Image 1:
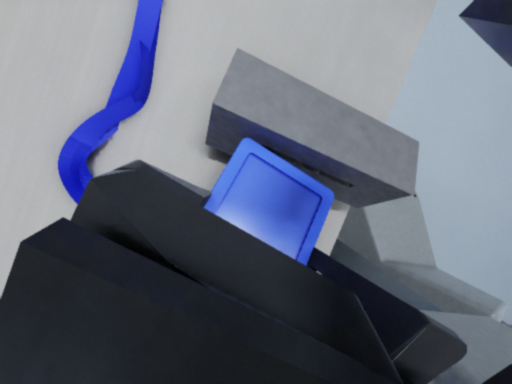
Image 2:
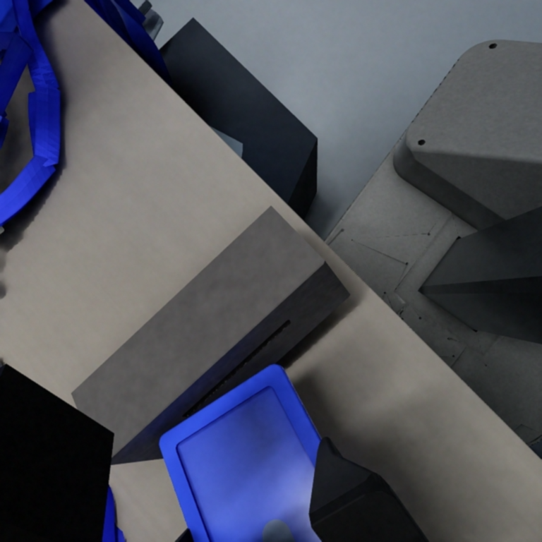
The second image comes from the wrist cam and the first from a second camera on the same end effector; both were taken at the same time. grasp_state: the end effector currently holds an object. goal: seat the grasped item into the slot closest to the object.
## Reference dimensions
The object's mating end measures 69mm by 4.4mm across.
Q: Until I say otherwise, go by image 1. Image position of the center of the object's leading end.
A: (291, 165)
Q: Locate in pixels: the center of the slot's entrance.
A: (308, 167)
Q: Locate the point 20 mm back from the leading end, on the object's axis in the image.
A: (277, 192)
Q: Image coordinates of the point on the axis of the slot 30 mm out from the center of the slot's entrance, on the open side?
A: (297, 208)
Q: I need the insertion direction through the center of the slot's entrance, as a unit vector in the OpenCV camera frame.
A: [0.30, -0.90, 0.31]
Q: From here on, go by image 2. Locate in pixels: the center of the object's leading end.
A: (217, 400)
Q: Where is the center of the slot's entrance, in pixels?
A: (236, 369)
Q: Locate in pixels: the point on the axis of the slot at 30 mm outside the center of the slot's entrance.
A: (271, 421)
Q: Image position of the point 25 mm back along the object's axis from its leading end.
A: (240, 452)
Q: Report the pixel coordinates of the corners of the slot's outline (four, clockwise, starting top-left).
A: (181, 416), (288, 319), (292, 321), (187, 416)
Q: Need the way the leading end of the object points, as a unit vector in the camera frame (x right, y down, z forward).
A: [-0.46, -0.77, 0.45]
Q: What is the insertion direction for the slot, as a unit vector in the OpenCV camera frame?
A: [-0.56, -0.66, 0.50]
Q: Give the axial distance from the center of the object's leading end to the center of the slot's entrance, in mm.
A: 7.4
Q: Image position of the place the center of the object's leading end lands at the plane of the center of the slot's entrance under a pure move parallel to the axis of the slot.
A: (209, 387)
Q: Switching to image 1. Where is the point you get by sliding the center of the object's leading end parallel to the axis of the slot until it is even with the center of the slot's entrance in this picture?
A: (293, 155)
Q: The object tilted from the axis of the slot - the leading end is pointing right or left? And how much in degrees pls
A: 9.2 degrees right
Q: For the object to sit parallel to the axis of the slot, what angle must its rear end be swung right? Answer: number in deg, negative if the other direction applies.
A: 9.2
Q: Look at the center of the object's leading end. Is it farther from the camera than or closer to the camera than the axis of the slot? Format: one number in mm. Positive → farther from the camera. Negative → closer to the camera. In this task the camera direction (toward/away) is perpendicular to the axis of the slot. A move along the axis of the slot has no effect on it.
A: -10.6
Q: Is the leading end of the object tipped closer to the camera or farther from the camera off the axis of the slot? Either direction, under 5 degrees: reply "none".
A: none
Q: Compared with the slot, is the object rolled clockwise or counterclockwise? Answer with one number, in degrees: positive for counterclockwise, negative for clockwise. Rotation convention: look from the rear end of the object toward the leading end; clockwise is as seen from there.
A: -1.5
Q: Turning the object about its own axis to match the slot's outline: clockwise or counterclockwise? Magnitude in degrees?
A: 1.5 degrees counterclockwise
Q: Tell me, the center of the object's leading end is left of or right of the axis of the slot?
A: left
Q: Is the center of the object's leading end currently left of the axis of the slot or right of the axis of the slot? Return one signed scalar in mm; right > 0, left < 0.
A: -10.9
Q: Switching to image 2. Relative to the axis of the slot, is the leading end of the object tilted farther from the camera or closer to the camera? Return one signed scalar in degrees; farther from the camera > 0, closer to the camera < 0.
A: -5.2
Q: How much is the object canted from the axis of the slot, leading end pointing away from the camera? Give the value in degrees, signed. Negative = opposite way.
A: -5.2
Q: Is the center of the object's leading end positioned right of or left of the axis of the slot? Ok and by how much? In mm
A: 15.2 mm left
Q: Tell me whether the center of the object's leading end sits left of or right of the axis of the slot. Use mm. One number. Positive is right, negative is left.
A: -15.2
